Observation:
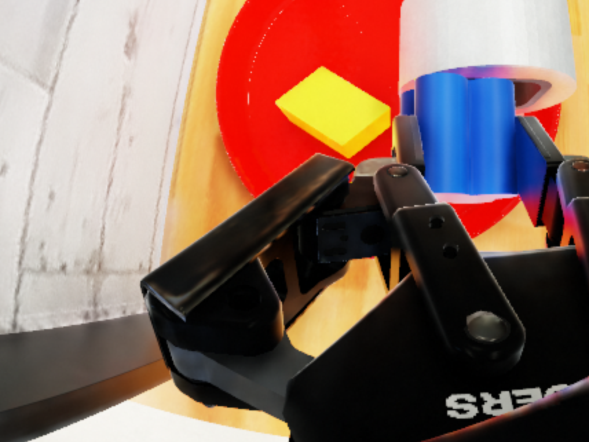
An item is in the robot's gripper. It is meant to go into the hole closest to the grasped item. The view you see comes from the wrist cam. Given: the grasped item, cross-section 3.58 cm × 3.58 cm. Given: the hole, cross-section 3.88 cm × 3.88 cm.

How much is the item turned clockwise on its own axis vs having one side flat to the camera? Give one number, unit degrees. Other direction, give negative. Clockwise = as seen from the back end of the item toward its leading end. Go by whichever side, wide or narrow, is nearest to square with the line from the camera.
22

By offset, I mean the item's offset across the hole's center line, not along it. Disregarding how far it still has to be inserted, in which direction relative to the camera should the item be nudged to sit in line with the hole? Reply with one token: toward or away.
away

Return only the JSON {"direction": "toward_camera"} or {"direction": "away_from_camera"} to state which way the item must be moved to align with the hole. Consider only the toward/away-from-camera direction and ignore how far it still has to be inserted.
{"direction": "away_from_camera"}

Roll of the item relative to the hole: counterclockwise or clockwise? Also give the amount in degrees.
clockwise, 13°

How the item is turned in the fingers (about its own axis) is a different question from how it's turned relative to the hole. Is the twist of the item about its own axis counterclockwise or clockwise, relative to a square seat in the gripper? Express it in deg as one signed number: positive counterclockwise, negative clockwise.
-13

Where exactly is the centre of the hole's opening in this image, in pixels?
x=488, y=96

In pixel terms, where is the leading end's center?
x=455, y=90

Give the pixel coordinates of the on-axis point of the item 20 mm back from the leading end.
x=456, y=145

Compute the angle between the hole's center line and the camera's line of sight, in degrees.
74°

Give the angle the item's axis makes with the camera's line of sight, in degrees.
73°

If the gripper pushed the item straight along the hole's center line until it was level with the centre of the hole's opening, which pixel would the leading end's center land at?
x=455, y=77

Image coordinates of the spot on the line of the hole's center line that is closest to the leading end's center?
x=488, y=107

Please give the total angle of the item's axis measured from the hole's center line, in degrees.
0°
